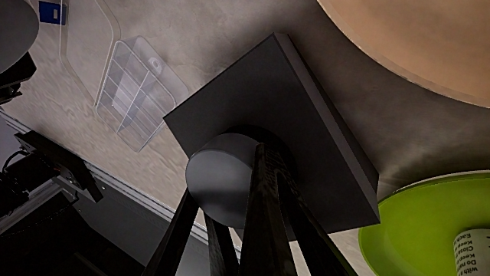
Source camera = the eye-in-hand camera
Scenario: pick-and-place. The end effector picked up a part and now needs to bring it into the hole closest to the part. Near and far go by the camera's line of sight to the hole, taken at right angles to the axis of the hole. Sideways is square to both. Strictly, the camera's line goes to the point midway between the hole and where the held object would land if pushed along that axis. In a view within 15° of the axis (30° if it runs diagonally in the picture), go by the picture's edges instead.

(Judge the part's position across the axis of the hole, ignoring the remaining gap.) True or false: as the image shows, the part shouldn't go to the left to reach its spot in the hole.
True
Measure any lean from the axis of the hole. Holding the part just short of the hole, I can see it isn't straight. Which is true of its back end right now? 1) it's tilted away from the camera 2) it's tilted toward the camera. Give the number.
1
